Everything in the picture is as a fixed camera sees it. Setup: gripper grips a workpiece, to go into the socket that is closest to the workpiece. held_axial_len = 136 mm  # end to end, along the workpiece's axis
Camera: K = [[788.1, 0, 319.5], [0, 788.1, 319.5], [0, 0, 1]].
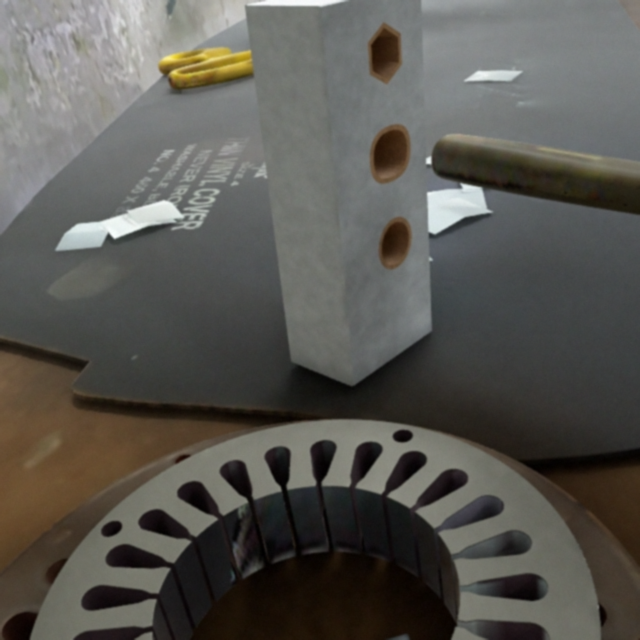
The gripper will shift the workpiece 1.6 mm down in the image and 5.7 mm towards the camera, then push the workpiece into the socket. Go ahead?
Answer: Yes. It's already straight, so go ahead.
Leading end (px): (440, 155)
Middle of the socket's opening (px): (390, 154)
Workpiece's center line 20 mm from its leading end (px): (510, 166)
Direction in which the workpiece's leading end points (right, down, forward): [-0.74, -0.27, 0.62]
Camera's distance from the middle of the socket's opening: 20.8 cm
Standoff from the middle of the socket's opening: 11.2 mm
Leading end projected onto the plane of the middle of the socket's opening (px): (404, 149)
